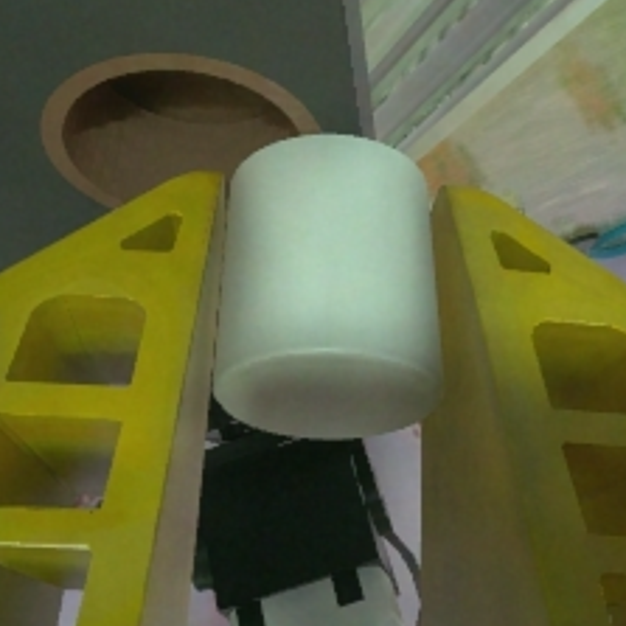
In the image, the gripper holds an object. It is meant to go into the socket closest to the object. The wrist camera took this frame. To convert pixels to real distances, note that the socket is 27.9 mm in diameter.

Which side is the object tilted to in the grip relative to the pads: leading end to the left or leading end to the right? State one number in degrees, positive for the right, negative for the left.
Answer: -0.6
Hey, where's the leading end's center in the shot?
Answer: (327, 196)
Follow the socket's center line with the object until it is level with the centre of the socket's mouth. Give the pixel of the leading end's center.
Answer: (327, 192)
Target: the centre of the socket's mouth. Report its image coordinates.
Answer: (184, 152)
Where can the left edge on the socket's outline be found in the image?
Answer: (63, 143)
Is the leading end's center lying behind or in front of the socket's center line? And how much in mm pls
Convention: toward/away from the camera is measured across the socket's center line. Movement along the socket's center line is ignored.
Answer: behind, 5.8 mm
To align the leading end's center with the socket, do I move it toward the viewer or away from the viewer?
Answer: toward
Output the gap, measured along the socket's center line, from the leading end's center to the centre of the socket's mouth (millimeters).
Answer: 0.7 mm
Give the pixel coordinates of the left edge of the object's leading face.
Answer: (229, 189)
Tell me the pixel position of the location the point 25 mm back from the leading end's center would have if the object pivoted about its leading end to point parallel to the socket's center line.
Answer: (325, 395)
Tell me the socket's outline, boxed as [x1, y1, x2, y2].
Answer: [62, 69, 305, 218]
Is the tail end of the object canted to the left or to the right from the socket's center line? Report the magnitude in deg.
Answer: right, 0.5 degrees
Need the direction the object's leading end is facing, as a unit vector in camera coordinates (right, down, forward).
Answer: [0.03, -0.81, 0.59]
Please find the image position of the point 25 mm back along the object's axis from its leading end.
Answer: (327, 394)
